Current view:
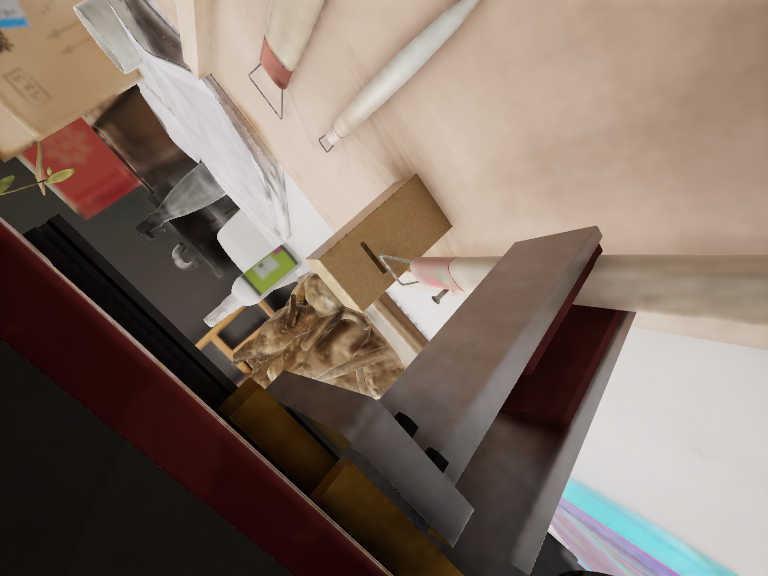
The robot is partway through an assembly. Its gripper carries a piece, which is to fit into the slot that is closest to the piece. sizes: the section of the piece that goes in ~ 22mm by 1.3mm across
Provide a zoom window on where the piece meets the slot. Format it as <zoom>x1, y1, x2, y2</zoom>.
<zoom>350, 190, 490, 330</zoom>
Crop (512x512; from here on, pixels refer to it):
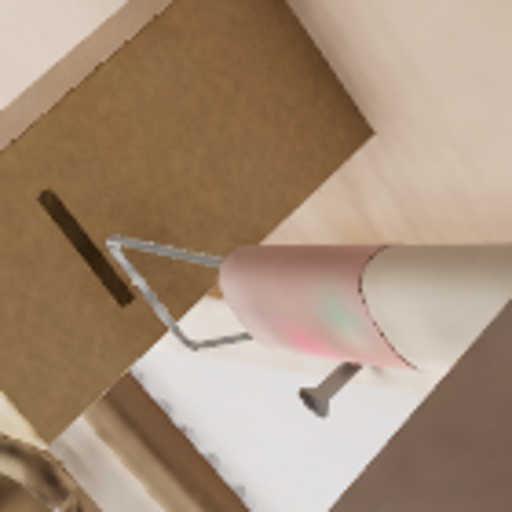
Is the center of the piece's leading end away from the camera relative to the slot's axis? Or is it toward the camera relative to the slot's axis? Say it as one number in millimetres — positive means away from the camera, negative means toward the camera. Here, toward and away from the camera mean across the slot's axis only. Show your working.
Leading end at [145, 293], slot at [86, 248]
Gap along the axis ≈ 22.1 mm
Pushed straight in, it lands at [89, 289]
Its miss has a component of 4.7 px away from the camera
Scale that way ≈ 5.7 px/mm
Offset = 4.7 / 5.7 = 0.8 mm
=> 0.8
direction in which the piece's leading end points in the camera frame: [-0.41, -0.07, 0.91]
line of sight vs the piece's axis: 25°
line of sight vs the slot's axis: 22°
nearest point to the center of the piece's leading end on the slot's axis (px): [142, 249]
